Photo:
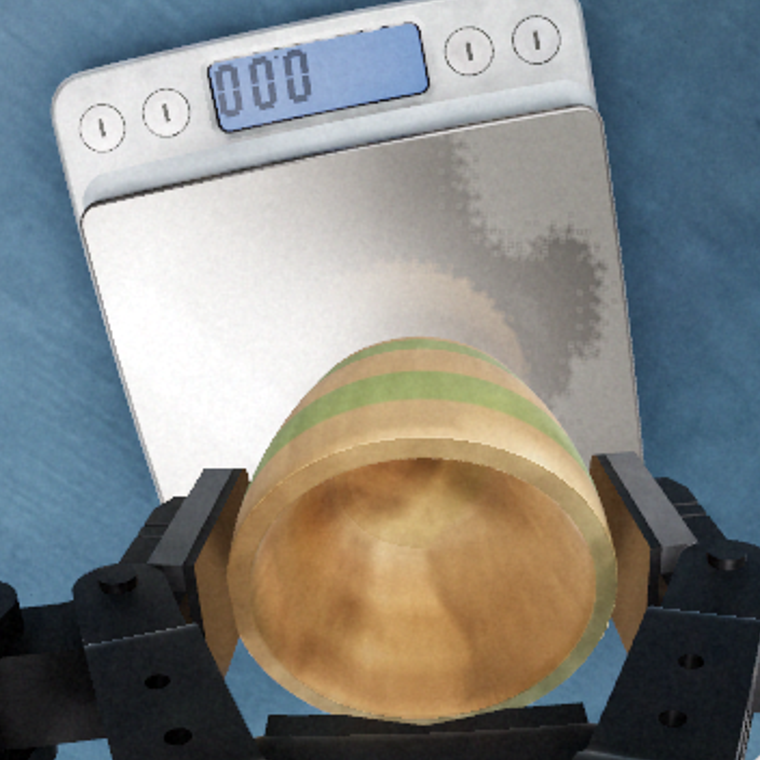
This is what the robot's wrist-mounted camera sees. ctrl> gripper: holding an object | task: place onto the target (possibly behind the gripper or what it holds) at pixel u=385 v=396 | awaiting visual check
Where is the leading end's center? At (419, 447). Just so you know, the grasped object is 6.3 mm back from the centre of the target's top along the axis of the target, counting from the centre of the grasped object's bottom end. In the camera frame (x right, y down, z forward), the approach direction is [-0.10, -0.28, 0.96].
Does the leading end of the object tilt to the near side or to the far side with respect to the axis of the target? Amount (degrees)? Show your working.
Leading end at (419, 447)
30 mm back along its center line: (422, 542)
If it were straight, that would be at (433, 527)
The difference has a component of 14.0 px to the far side
At about 5.24 px/mm, that's 14.0 / 5.24 = 2.7 mm
Its back end leans asin(2.7 / 30) = 5° that way, so its leading end points to the near side
=> Near side, 5°
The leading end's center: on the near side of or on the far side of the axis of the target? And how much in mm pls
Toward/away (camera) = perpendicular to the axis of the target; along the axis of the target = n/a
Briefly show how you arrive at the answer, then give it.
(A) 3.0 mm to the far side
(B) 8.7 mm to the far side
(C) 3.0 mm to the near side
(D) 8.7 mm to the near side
Leading end at (419, 447), target at (385, 396)
Gap along the axis ≈ 6.3 mm
Pushed straight on, it lands at (416, 433)
Its miss has a component of 41.0 px to the far side
Scale that way ≈ 4.7 px/mm
Offset = 41.0 / 4.7 = 8.7 mm
=> B
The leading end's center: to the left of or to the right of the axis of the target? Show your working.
Leading end at (419, 447), target at (385, 396)
Gap along the axis ≈ 6.3 mm
Pushed straight on, it lands at (416, 433)
Its miss has a component of 26.0 px right
Scale that way ≈ 5.15 px/mm
Offset = 26.0 / 5.15 = 5.0 mm
=> Right
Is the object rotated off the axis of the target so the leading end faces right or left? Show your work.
Leading end at (419, 447)
30 mm back along its center line: (422, 542)
If it were straight, that would be at (433, 527)
The difference has a component of 13.0 px left
At about 6.21 px/mm, that's 13.0 / 6.21 = 2.1 mm
Its back end leans asin(2.1 / 30) = 4° that way, so its leading end points right
=> Right
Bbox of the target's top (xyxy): [72, 99, 653, 636]
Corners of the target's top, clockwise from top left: (72, 206), (602, 99), (653, 548), (208, 636)
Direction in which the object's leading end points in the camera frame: [-0.04, -0.37, 0.93]
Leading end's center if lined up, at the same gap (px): (386, 409)
